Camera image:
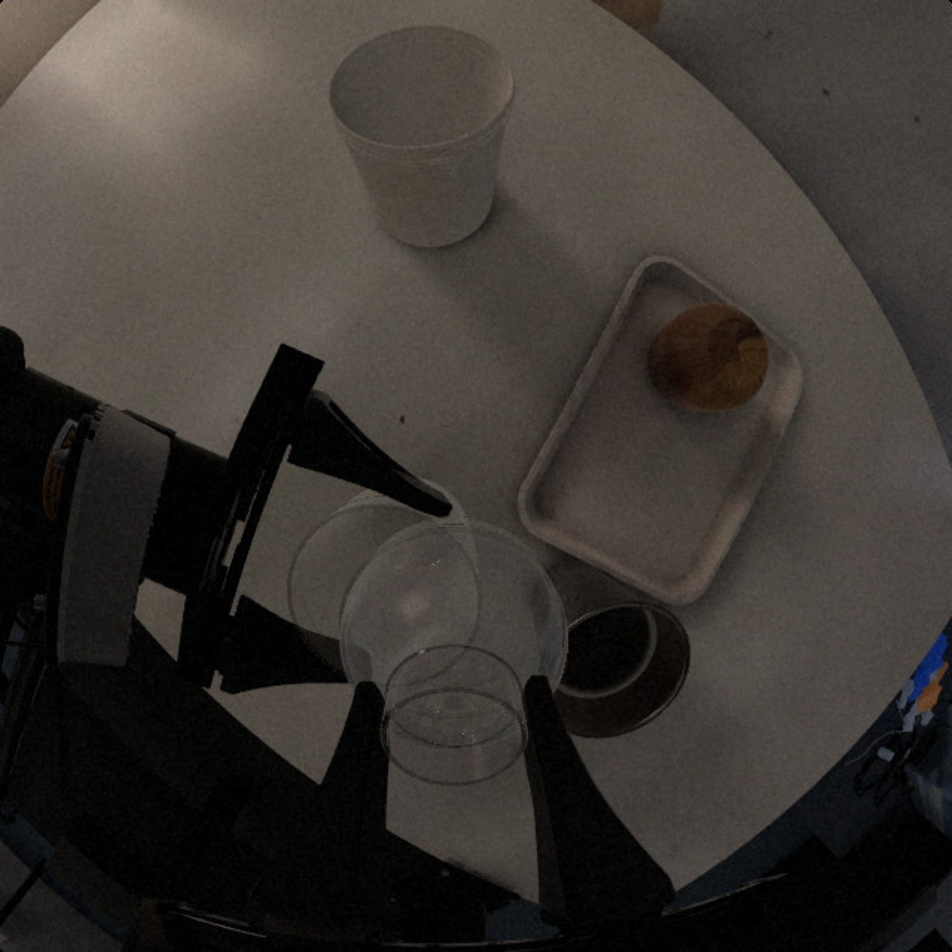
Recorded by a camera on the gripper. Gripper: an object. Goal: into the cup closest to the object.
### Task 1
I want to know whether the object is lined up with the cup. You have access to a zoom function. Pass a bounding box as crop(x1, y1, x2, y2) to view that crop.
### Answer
crop(180, 300, 720, 840)
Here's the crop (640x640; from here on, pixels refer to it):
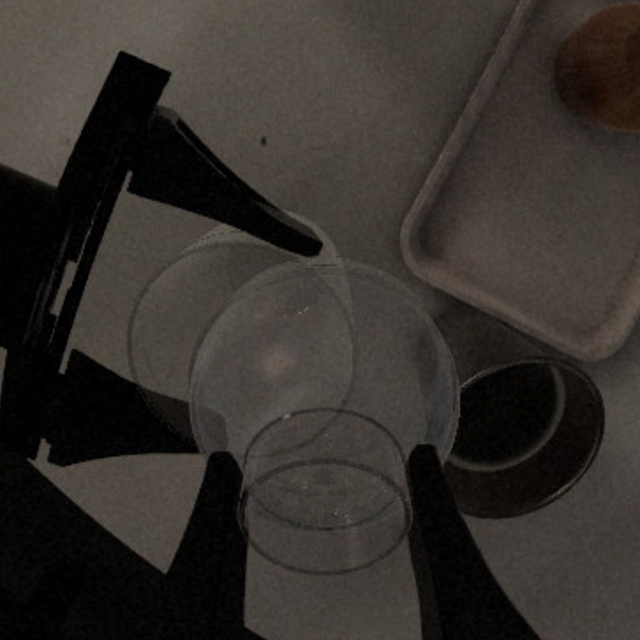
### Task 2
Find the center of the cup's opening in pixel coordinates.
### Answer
(239, 358)
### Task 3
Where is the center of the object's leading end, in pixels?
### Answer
(324, 366)
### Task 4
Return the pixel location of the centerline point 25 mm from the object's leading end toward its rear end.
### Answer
(324, 405)
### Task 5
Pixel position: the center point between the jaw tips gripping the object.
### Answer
(324, 470)
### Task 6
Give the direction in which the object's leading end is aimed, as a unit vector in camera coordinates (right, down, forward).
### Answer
[-0.04, -0.21, 0.98]
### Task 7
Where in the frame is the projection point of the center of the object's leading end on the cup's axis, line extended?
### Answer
(236, 365)
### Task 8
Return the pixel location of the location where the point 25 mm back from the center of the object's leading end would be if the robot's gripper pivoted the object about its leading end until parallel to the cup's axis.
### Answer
(324, 398)
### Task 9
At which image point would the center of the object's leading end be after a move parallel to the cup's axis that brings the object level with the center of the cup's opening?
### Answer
(325, 359)
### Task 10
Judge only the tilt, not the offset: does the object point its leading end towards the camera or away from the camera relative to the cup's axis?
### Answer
towards
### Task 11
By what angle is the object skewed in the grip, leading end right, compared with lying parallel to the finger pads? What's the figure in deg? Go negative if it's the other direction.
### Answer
0
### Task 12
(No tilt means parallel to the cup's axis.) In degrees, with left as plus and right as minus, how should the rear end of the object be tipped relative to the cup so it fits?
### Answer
+2°
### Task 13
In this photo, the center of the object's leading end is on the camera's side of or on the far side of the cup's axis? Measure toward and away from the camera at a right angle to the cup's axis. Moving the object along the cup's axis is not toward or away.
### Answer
camera's side
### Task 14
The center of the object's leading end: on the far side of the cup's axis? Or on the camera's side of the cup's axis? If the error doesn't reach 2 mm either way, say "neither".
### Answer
camera's side
